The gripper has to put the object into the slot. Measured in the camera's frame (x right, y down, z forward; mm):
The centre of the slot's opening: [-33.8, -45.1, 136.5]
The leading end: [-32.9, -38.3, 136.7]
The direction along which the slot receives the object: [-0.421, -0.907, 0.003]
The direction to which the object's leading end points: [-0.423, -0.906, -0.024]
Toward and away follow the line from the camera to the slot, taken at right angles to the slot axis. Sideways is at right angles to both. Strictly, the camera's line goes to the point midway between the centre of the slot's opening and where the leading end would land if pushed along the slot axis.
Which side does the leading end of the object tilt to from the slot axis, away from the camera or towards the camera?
towards
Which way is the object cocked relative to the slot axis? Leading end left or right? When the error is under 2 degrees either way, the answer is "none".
none
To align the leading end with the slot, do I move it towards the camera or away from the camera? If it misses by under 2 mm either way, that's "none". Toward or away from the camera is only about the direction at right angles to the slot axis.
none
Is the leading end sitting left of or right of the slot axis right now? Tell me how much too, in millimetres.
left, 2 mm
